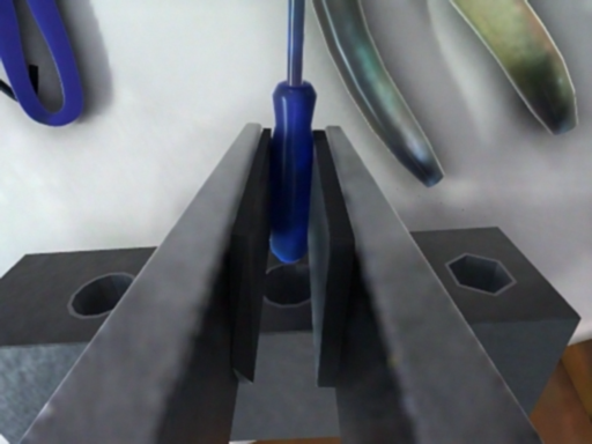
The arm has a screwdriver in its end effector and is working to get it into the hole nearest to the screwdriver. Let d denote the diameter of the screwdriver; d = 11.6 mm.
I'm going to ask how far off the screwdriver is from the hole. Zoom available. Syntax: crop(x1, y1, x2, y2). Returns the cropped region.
crop(130, 120, 400, 390)
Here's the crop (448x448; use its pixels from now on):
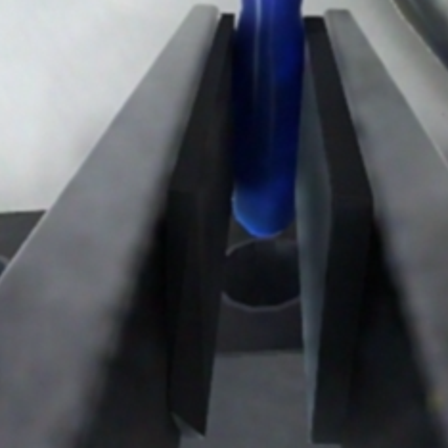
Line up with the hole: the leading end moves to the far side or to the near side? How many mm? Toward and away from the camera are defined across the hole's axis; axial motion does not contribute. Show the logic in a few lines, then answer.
Leading end at [265, 220], hole at [265, 271]
Gap along the axis ≈ 4.1 mm
Pushed straight in, it lands at [266, 238]
Its miss has a component of 32.2 px to the far side
Scale that way ≈ 3.68 px/mm
Offset = 32.2 / 3.68 = 8.8 mm
Answer: near side, 8.8 mm
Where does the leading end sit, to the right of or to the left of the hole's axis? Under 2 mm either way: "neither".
neither
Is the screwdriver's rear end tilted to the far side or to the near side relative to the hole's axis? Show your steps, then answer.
Leading end at [265, 220]
30 mm back along its center line: [269, 78]
If it were straight, that would be at [251, 64]
The difference has a component of 12.3 px to the near side
At about 2.59 px/mm, that's 12.3 / 2.59 = 4.7 mm
Its rear end leans asin(4.7 / 30) = 9° that way, so its leading end points to the far side
Answer: near side
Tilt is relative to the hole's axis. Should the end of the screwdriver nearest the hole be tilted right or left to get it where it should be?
right
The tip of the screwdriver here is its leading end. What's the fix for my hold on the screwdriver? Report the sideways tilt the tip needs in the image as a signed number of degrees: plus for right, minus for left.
5°
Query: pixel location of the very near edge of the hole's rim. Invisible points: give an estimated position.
[268, 307]
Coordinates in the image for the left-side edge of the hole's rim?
[216, 276]
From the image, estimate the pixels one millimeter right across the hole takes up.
5.8
